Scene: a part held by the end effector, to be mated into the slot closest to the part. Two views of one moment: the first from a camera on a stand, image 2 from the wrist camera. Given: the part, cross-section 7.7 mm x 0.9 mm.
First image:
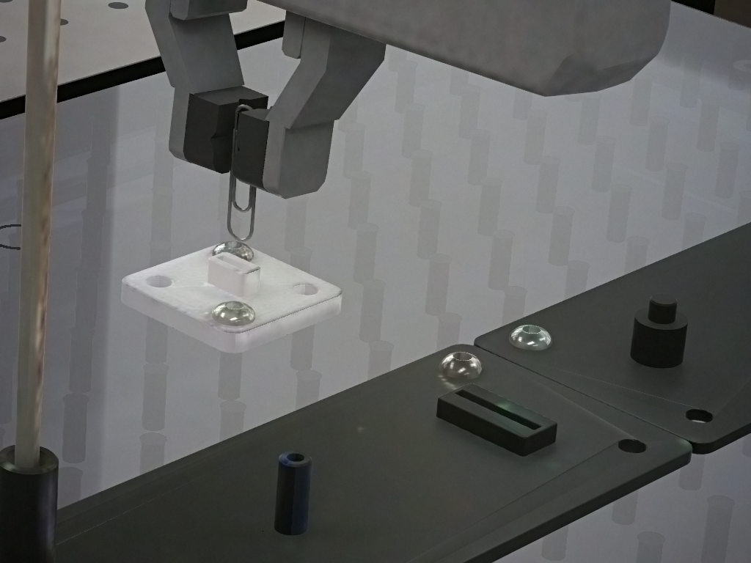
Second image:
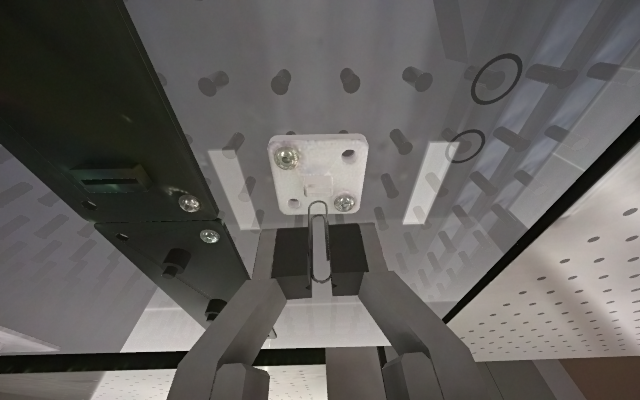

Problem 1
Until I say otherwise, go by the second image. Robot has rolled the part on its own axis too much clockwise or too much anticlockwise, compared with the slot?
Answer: anticlockwise

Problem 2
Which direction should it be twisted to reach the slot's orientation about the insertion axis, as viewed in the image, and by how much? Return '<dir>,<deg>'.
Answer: clockwise,8.0

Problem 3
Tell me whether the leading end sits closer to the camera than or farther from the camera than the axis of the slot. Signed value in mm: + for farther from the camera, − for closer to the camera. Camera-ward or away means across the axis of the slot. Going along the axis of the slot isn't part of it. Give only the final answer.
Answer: +0.8

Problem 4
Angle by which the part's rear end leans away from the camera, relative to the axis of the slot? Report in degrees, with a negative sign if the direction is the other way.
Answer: +1.2

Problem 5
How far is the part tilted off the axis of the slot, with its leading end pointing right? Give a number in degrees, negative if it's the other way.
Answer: -1.1

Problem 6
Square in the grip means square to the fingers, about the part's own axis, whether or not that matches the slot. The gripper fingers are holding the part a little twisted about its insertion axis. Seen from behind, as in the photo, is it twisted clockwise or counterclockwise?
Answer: Counterclockwise
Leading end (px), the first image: (239, 241)
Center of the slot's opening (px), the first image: (234, 262)
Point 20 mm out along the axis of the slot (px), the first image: (239, 186)
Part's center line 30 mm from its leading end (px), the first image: (246, 124)
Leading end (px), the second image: (317, 200)
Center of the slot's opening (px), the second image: (318, 190)
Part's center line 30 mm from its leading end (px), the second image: (320, 268)
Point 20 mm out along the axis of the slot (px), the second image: (319, 226)
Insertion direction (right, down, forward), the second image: [-0.02, -0.65, 0.76]
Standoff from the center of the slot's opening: 5.6 mm
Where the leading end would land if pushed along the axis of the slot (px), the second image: (317, 192)
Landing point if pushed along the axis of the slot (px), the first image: (238, 262)
